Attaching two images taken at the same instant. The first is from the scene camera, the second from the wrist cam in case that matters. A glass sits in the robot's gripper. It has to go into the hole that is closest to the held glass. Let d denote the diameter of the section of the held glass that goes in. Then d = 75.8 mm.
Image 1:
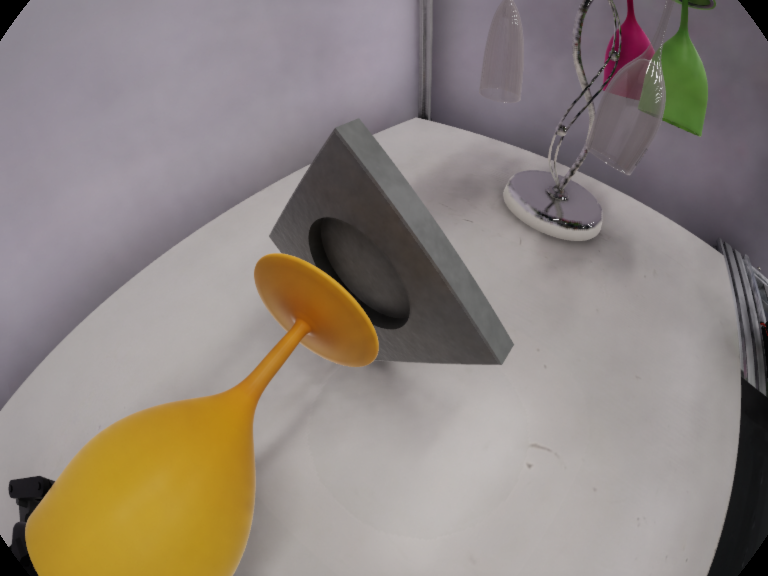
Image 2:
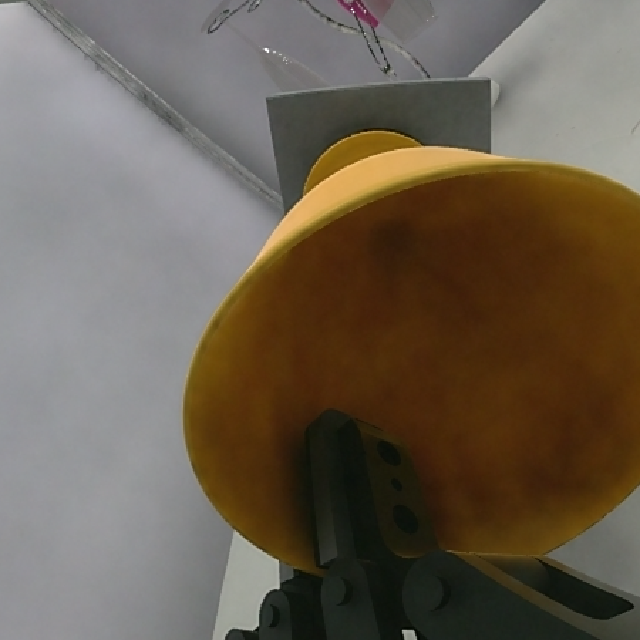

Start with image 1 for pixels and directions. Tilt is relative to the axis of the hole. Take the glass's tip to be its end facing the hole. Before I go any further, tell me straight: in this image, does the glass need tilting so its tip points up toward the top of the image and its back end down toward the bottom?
No
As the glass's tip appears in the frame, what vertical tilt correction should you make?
Tip tilted down
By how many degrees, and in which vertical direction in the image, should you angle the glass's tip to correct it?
8° down
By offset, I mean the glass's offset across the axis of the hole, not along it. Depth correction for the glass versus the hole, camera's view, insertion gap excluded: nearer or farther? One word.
farther
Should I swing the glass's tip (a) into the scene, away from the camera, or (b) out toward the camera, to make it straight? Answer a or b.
b
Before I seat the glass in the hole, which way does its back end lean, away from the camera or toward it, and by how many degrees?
Toward the camera, by 10 degrees.
